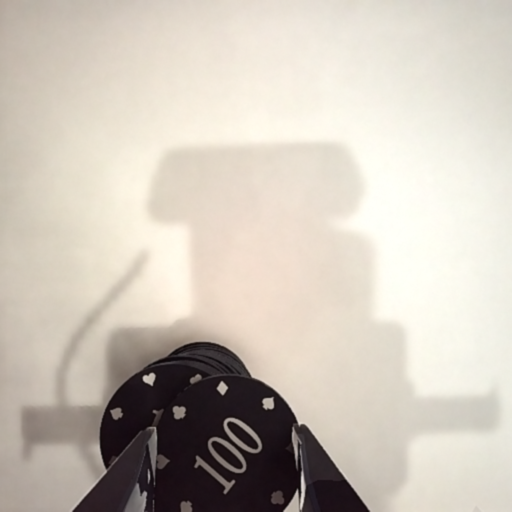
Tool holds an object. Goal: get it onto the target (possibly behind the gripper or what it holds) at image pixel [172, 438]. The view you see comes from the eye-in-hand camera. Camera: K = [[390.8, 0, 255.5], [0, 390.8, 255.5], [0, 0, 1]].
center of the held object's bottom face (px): (228, 450)
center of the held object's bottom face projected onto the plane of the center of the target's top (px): (229, 446)

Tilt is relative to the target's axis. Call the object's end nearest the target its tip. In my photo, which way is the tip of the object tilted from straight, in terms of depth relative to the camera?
Away from the camera

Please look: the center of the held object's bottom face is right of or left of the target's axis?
right

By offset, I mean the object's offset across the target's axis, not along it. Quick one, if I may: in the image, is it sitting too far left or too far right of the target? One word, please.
right
